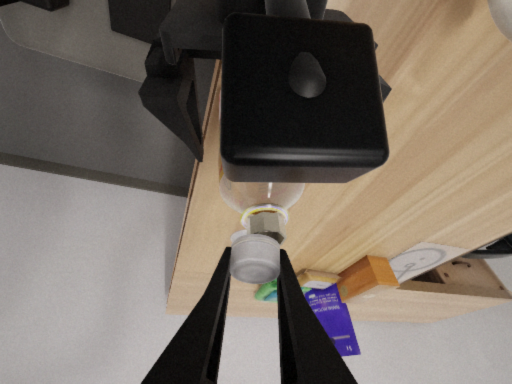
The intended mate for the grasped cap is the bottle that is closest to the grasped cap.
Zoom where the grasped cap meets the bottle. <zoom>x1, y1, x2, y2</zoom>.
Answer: <zoom>180, 210, 290, 320</zoom>
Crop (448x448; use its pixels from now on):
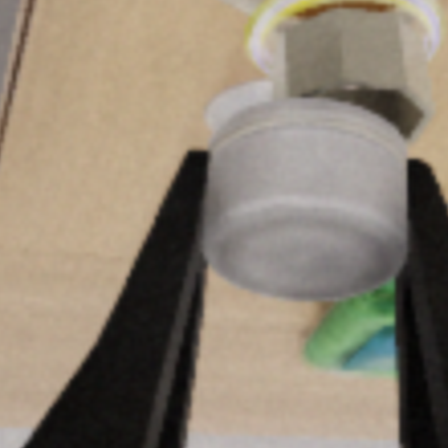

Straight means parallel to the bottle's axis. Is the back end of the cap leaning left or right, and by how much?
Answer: Left, 4°

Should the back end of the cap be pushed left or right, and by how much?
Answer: Right, 4°

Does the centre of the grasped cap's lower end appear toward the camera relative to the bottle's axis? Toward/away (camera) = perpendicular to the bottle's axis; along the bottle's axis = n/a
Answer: no

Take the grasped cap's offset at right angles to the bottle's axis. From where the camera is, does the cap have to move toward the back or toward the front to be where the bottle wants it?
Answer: front

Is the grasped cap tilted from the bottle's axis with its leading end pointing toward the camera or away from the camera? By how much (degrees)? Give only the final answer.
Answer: away, 5 deg

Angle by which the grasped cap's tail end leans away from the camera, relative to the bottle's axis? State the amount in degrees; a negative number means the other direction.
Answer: -5
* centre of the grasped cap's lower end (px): (307, 157)
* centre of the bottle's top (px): (353, 122)
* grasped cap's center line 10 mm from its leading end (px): (305, 219)
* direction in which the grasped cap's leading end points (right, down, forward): [0.03, -0.69, 0.72]
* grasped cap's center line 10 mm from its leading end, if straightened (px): (311, 221)
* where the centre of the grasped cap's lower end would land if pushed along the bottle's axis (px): (306, 140)
